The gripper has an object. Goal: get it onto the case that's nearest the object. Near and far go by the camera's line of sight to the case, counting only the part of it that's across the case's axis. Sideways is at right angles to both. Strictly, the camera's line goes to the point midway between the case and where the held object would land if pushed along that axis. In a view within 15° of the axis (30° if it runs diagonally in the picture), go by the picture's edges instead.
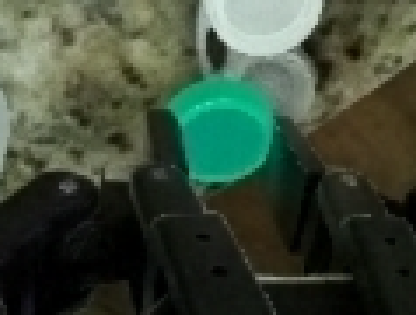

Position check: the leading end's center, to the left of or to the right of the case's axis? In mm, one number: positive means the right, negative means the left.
-16.5

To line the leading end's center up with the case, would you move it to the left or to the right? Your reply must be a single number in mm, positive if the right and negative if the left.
+16.5

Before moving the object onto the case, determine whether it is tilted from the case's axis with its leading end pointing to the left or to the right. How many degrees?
right, 1 degree

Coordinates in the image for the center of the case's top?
(269, 98)

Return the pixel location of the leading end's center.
(216, 123)

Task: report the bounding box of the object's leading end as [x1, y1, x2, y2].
[161, 77, 271, 164]

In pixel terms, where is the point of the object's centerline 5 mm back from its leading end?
(219, 135)

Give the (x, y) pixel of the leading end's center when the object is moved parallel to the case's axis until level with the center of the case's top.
(212, 103)

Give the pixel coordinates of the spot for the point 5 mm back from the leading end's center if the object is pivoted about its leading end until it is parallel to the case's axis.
(219, 134)
